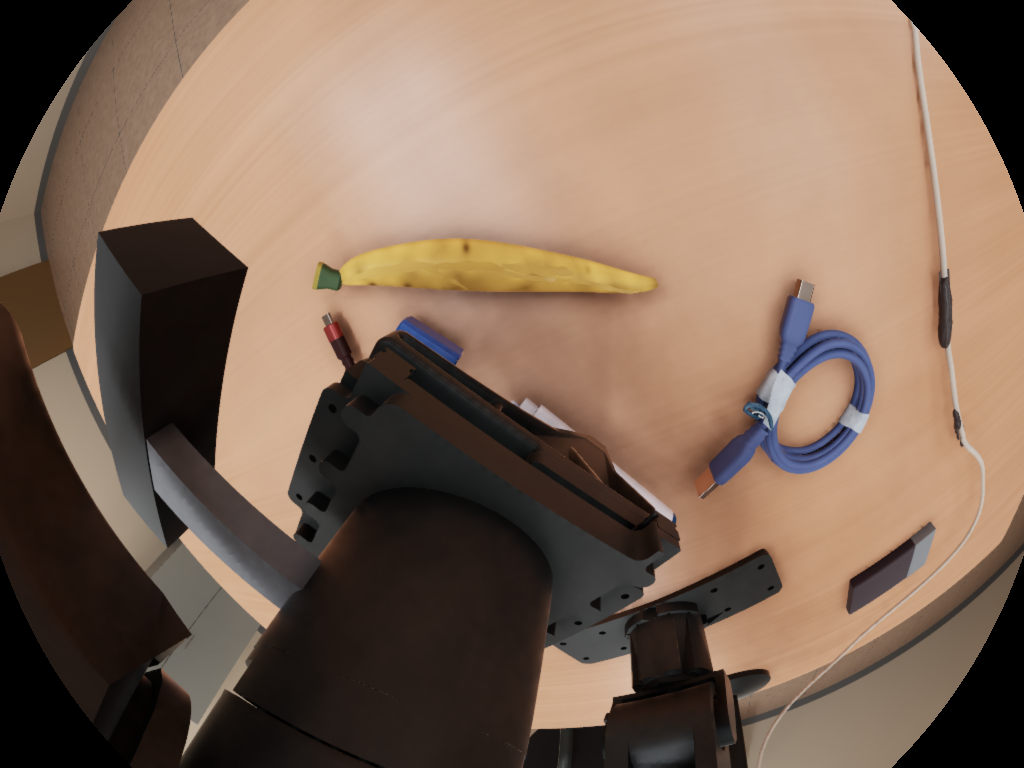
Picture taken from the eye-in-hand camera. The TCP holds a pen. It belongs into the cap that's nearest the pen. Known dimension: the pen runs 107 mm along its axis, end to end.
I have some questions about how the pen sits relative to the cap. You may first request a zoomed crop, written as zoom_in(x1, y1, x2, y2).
zoom_in(430, 320, 540, 430)
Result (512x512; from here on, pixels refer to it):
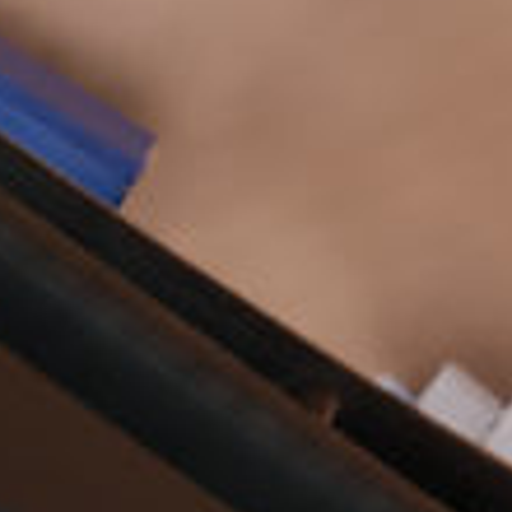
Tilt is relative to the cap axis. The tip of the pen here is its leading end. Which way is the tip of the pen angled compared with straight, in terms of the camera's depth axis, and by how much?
Away from the camera, 8.4°
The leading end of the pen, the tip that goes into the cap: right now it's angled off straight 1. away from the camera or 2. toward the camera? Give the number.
1
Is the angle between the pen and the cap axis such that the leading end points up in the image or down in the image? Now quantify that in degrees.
5.7° up
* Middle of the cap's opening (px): (112, 210)
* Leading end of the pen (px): (368, 380)
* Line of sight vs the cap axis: 87.3°
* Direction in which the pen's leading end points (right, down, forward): [-0.78, -0.63, 0.04]
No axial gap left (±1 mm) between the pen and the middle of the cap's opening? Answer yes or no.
No
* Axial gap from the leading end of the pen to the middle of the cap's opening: 31.9 mm
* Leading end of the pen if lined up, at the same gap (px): (371, 383)
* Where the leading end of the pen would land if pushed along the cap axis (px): (114, 211)
